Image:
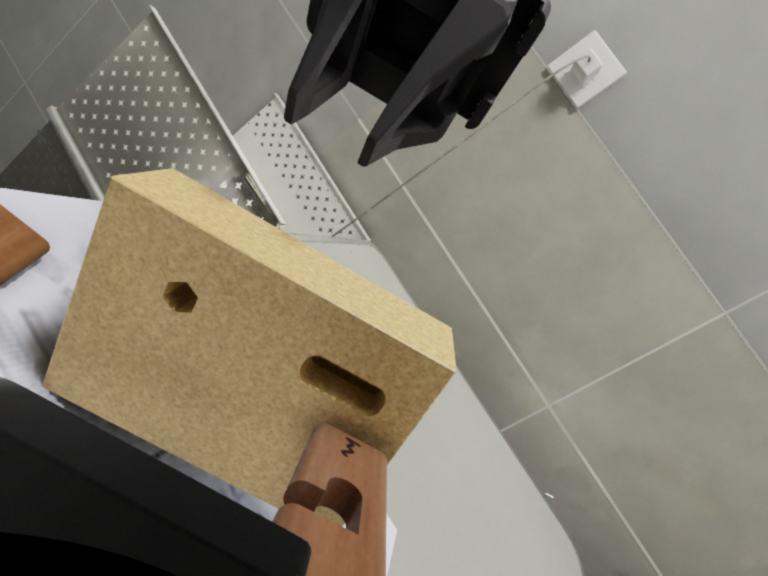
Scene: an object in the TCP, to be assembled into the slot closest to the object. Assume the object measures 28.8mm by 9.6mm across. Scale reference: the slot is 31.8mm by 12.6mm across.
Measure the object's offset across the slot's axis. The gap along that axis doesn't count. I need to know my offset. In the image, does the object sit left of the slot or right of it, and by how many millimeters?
Right of it, 8.3 mm
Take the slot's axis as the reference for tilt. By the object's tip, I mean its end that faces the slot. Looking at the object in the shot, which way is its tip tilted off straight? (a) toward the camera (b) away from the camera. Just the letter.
b
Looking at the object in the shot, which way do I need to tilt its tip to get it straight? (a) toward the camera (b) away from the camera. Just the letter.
a
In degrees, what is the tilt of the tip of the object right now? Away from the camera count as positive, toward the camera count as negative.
+15°
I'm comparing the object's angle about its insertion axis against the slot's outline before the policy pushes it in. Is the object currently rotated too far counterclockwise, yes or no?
Yes.
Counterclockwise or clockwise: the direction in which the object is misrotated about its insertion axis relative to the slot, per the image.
counterclockwise
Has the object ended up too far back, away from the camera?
Yes
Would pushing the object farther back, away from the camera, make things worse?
Yes
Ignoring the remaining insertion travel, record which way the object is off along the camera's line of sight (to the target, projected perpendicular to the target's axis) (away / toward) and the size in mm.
Away, 19.8 mm
